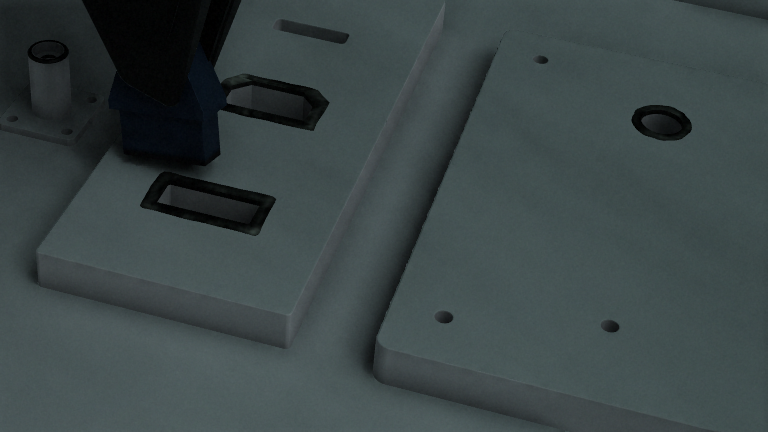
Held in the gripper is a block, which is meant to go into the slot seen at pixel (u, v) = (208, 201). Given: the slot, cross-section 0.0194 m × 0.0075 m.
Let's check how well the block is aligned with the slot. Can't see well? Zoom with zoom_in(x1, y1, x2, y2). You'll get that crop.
zoom_in(40, 10, 360, 330)
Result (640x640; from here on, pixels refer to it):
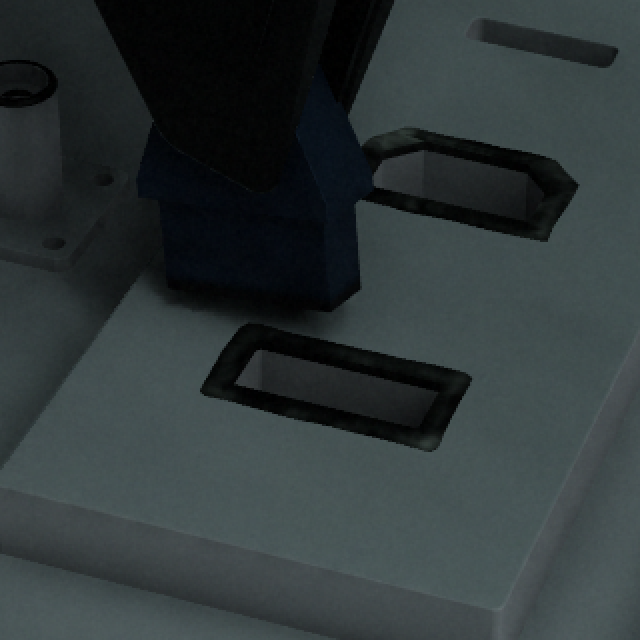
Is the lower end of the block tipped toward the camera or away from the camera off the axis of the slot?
Toward
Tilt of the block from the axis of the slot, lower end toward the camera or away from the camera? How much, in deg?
14° toward
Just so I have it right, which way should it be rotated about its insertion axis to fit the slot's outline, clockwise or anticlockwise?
Anticlockwise
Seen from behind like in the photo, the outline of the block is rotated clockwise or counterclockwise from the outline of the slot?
clockwise
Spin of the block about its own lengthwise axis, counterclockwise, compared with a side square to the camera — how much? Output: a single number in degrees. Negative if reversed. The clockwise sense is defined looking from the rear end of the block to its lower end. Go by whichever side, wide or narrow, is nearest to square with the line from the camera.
-31
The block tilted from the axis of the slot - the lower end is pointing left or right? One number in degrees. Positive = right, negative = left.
4
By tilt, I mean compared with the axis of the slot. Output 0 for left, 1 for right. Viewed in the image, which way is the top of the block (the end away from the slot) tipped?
0
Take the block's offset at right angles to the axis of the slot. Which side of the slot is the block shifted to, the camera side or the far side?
The far side, 10.9 mm.
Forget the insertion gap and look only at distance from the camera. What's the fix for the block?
Move it toward the camera.
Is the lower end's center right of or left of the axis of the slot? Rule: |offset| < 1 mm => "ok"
Left
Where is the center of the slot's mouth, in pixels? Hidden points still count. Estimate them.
[336, 383]
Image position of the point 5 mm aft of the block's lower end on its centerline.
[259, 241]
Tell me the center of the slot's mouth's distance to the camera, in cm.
30.5 cm
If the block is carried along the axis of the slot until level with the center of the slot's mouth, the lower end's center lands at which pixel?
[264, 314]
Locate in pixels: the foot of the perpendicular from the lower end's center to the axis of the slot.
[336, 357]
